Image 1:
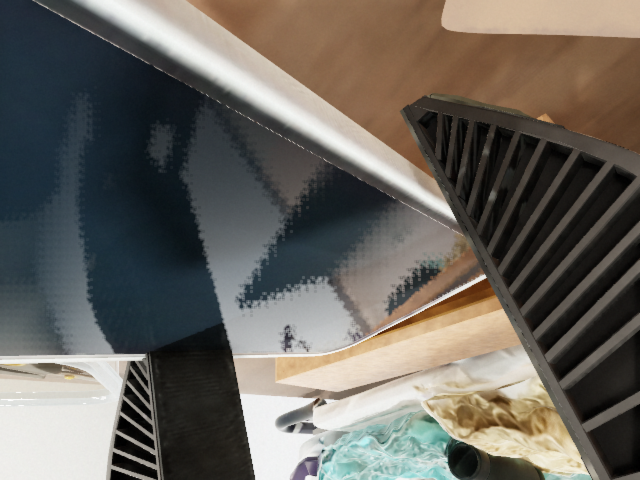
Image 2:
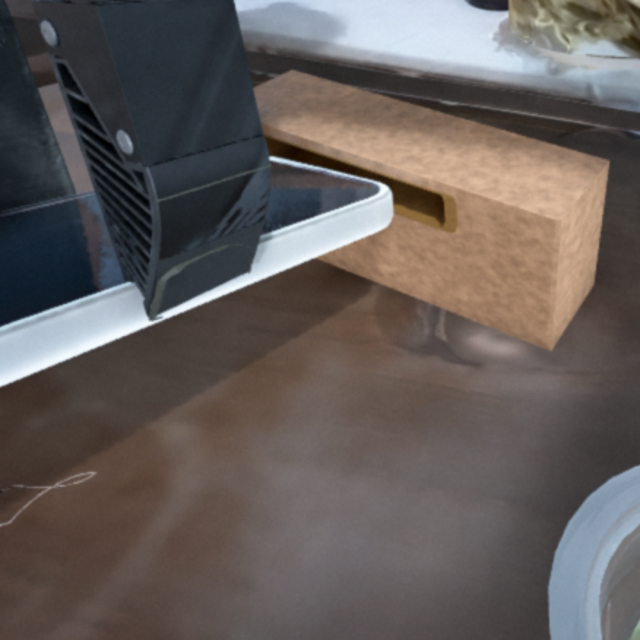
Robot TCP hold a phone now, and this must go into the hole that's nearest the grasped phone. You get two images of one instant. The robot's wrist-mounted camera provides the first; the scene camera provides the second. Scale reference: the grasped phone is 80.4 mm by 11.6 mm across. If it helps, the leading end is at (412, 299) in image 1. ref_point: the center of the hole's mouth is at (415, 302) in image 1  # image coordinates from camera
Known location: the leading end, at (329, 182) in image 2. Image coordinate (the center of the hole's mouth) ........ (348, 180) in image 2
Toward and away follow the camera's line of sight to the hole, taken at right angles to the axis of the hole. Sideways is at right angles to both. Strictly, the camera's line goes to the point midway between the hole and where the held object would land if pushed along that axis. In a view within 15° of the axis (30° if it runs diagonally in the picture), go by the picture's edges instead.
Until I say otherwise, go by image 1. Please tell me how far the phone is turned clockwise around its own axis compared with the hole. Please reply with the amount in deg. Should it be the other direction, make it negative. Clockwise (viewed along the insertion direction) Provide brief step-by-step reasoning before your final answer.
Across its leading end, its midline runs from (406, 286) to (418, 313)
Matched to the hole, that would run from (408, 285) to (416, 314)
So it's rolled about 9° counterclockwise
=> -9

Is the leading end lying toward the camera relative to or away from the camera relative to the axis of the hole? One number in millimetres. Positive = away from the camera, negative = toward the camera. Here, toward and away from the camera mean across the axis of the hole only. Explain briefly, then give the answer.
Image 1: leading end at (412, 299), hole at (415, 302)
Image 2: leading end at (329, 182), hole at (348, 180)
Let g be the gap along the axis, d the offset away from image 1's camera, and s the offset downward in image 1
s ≈ -0.7 mm
In image 1 it looks 1.3 mm out along the axis: 0.63 g + 0.78 d = 1.3
In image 2 it looks 5.8 mm out along the axis: 0.8 g - 0.14 d - 0.59 s = 5.8
Solving: g = 6.2 mm, d = -3.3 mm
=> -3.3

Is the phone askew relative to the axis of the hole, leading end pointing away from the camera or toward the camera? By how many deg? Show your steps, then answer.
Leading end at (412, 299)
50 mm back along its center line: (331, 284)
If it were straight, that would be at (308, 259)
The difference has a component of 25.9 px toward the camera
At about 2.21 px/mm, that's 25.9 / 2.21 = 11.7 mm
Its back end leans asin(11.7 / 50) = 14° that way, so its leading end points away from the camera
=> 14 deg away

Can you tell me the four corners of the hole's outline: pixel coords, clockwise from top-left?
(336, 316), (516, 242), (528, 283), (338, 349)

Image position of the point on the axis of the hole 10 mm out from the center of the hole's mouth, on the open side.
(398, 296)

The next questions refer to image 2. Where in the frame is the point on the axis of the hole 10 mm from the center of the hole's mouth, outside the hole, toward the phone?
(329, 193)

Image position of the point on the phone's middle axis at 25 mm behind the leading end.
(267, 201)

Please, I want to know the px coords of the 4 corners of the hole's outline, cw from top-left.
(257, 133), (443, 195), (445, 229), (266, 166)

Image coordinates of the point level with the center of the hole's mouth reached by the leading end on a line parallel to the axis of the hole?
(341, 174)

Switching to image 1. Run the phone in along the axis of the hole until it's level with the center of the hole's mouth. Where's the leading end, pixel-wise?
(422, 303)
